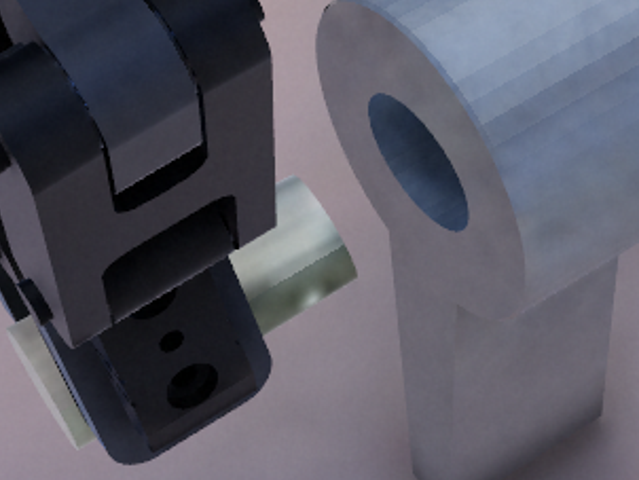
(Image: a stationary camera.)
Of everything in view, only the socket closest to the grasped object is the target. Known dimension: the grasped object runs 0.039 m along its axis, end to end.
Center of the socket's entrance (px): (417, 162)
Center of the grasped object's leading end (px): (324, 227)
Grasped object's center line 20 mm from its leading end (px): (180, 308)
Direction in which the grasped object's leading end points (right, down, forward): [0.85, -0.49, 0.21]
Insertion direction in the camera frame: [0.80, -0.47, 0.37]
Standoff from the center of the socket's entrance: 14.2 mm
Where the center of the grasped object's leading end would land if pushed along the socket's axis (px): (419, 172)
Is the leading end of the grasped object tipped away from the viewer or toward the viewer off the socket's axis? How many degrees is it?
10° toward
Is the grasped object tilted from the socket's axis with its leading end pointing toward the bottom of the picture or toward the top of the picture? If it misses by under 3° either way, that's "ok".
ok
